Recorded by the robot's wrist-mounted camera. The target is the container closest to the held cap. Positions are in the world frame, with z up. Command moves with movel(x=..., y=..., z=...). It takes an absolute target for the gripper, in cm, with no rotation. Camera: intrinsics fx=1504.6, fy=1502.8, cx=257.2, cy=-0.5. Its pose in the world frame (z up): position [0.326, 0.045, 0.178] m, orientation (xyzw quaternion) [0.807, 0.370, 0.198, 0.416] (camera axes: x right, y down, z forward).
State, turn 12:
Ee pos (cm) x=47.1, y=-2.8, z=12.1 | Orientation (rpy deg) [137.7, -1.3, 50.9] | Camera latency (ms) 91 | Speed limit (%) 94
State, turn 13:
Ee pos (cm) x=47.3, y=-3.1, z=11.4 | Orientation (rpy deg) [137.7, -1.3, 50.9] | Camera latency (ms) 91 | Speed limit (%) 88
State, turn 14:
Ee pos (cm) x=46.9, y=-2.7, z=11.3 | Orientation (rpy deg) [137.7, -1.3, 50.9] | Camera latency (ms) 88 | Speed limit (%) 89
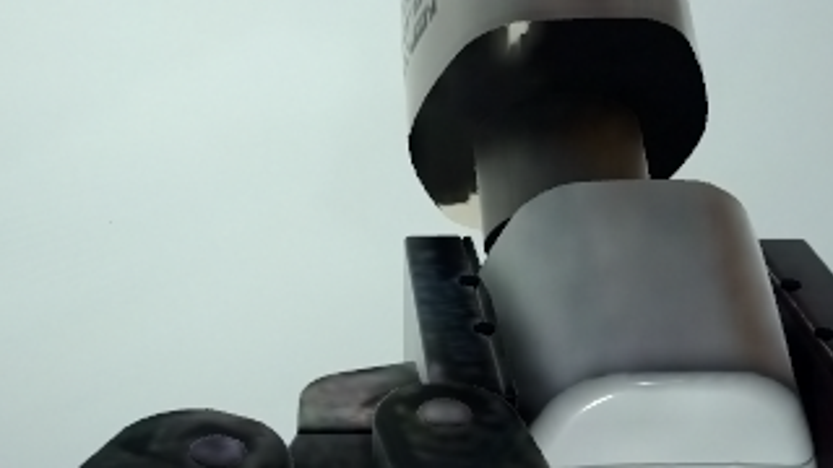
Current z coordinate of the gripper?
11.3

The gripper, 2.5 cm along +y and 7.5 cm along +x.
movel(x=54.4, y=-0.2, z=11.3)
